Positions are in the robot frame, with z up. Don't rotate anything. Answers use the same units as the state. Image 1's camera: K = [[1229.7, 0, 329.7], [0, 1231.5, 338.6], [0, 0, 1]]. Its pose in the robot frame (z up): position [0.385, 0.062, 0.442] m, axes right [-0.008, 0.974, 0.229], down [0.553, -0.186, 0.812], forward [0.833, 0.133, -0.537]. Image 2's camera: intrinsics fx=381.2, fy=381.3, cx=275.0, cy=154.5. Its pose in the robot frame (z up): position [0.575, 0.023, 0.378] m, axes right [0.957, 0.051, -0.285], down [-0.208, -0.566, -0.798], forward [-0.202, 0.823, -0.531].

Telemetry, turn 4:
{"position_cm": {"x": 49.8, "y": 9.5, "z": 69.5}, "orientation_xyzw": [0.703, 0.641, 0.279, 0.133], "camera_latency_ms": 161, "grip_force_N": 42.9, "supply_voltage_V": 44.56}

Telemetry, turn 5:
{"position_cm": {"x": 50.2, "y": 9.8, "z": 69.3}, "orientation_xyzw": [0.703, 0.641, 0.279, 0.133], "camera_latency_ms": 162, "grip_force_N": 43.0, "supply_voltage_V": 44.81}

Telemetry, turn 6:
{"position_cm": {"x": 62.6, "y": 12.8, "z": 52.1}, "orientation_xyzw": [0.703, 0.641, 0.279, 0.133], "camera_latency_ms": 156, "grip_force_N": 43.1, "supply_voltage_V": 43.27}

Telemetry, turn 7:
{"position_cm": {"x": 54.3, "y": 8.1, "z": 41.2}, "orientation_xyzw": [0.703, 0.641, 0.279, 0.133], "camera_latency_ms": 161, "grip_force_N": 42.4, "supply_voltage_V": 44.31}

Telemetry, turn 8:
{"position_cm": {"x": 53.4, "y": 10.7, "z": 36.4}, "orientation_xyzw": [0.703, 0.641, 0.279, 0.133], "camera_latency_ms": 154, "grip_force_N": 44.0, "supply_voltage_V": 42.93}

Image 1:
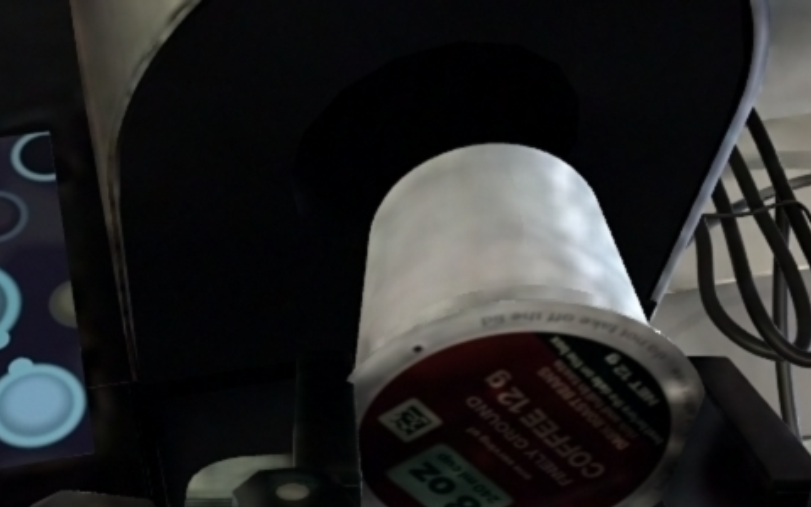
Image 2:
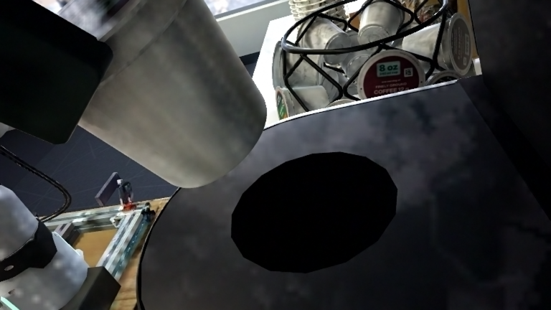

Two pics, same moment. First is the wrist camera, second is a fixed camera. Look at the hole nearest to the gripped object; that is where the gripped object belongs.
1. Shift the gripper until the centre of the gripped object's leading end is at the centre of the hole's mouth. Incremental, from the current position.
{"x": 1.9, "y": 0.3, "z": -3.3}

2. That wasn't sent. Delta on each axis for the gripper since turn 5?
{"x": 3.2, "y": 0.9, "z": -32.9}
